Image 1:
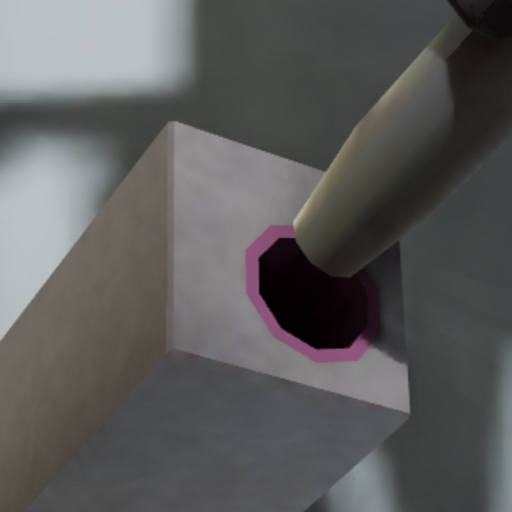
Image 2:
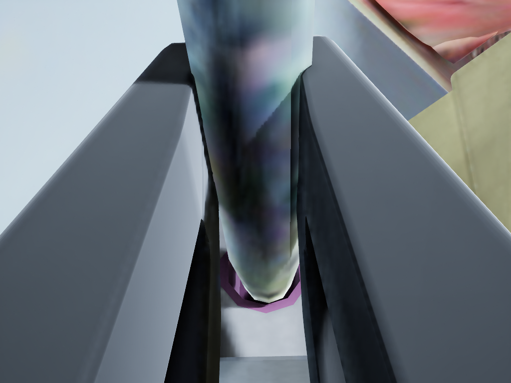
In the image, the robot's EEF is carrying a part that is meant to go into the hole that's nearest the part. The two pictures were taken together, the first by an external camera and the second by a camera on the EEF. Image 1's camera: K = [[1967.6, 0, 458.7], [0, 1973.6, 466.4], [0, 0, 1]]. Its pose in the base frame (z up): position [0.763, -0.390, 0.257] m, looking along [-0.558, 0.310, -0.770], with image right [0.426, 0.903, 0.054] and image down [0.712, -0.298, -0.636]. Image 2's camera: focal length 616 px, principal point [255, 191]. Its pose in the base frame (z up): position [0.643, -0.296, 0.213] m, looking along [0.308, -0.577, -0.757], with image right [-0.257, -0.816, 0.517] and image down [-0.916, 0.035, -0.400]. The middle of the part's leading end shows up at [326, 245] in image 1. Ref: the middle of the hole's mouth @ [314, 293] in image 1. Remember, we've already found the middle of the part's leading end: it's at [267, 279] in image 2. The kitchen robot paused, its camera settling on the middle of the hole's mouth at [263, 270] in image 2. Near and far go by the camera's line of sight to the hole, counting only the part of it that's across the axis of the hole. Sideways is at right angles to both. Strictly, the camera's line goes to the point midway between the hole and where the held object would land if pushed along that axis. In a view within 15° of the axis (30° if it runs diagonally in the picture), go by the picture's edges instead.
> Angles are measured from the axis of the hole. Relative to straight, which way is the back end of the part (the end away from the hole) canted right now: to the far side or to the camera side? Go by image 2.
Camera side

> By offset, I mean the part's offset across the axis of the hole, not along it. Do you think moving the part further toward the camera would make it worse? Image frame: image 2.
Yes

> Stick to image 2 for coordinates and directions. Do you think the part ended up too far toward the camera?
Yes

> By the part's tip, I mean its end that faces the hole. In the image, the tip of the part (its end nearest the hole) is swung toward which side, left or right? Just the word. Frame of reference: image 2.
right

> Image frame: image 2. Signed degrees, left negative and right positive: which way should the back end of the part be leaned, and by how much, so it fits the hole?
+3.9°
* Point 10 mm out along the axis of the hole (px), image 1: [377, 226]
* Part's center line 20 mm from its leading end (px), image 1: [477, 81]
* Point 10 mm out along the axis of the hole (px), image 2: [267, 230]
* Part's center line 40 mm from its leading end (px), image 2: [253, 87]
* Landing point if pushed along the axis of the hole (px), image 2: [266, 289]
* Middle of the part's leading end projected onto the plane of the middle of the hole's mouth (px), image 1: [310, 262]
